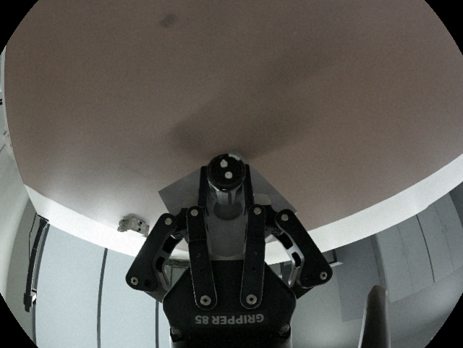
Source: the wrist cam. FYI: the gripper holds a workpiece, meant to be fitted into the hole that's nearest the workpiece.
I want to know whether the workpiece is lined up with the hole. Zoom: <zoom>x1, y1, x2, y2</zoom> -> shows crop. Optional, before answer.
<zoom>160, 140, 260, 240</zoom>
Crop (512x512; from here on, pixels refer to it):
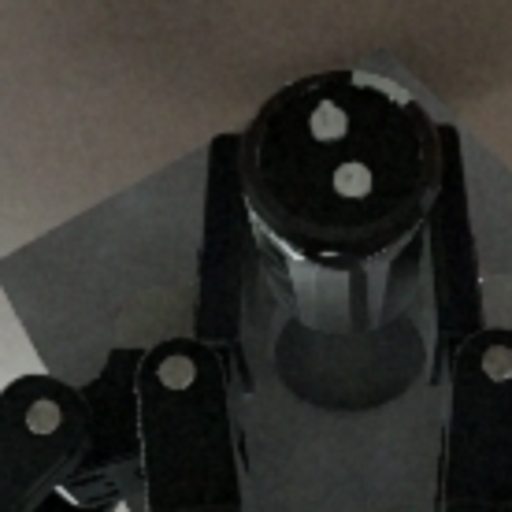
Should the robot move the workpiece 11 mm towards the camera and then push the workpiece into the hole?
Not yet. Tilt the workpiece's back end 11° away from the camera, pivoting on its leading end. Then make that move, and guide it straight in.
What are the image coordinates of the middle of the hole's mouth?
[348, 337]
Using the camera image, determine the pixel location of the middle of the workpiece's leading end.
[344, 258]
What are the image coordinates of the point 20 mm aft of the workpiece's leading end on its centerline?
[343, 217]
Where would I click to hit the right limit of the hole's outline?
[429, 333]
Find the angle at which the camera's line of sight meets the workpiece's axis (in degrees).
21
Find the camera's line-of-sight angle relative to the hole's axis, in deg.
27
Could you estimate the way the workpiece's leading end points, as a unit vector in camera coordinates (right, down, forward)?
[-0.01, 0.44, 0.90]
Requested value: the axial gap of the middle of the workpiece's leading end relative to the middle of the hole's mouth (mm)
11
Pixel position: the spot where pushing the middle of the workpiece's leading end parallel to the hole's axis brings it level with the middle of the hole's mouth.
[345, 288]
